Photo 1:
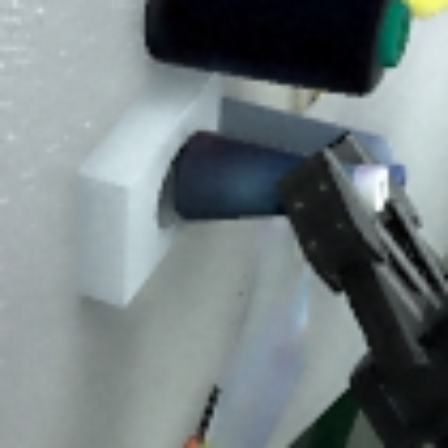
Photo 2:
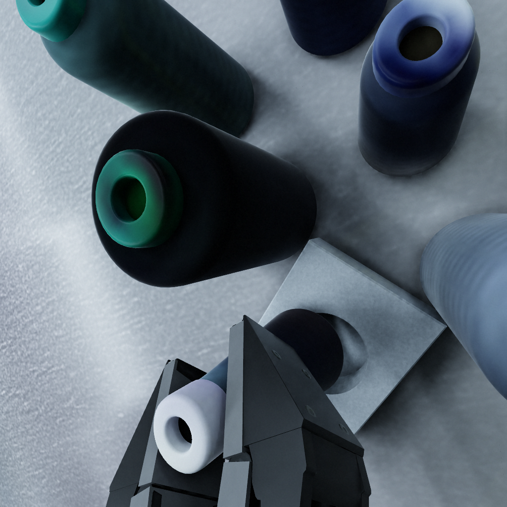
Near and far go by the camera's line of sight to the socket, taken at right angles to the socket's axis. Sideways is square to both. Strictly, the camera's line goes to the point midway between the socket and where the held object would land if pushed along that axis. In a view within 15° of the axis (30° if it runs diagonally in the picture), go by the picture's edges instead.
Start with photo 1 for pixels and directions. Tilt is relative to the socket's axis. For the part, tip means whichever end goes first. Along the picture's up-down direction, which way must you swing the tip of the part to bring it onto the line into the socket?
Upward
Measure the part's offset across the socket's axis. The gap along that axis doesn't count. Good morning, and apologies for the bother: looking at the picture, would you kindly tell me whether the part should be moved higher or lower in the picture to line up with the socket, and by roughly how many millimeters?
Lower, by 5.9 mm
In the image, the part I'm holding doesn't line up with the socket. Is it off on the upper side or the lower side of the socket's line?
upper
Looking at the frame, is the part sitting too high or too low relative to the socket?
Too high
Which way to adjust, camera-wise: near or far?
Far.
